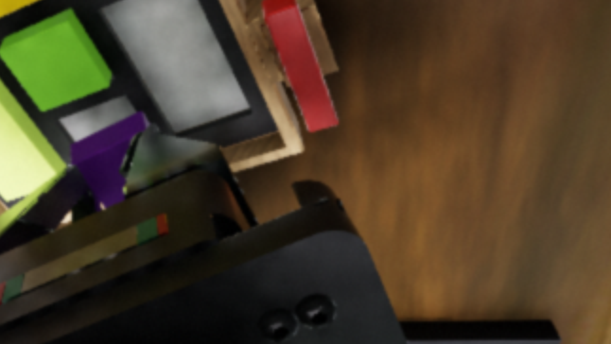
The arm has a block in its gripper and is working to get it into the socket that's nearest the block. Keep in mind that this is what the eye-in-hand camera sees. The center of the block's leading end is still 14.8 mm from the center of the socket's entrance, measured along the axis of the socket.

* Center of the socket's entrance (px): (108, 137)
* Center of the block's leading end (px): (123, 153)
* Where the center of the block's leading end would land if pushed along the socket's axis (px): (127, 126)
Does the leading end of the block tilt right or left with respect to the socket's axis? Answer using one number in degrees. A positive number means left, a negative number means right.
11
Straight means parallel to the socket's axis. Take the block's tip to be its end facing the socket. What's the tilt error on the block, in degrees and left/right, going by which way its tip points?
11° left
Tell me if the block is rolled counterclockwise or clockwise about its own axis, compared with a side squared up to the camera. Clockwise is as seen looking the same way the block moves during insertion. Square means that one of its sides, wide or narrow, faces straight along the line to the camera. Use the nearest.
Counterclockwise
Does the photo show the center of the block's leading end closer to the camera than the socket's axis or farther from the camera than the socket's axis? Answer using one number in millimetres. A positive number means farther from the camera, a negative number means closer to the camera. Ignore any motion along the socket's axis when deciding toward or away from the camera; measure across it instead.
-6.7
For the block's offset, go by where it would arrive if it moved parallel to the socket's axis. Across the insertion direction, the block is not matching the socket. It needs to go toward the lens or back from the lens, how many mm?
Back from the lens, 6.7 mm.
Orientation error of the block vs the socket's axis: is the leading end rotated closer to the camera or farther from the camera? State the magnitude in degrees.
Farther, 3°
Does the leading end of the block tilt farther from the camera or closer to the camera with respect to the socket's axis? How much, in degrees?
Farther, 3°
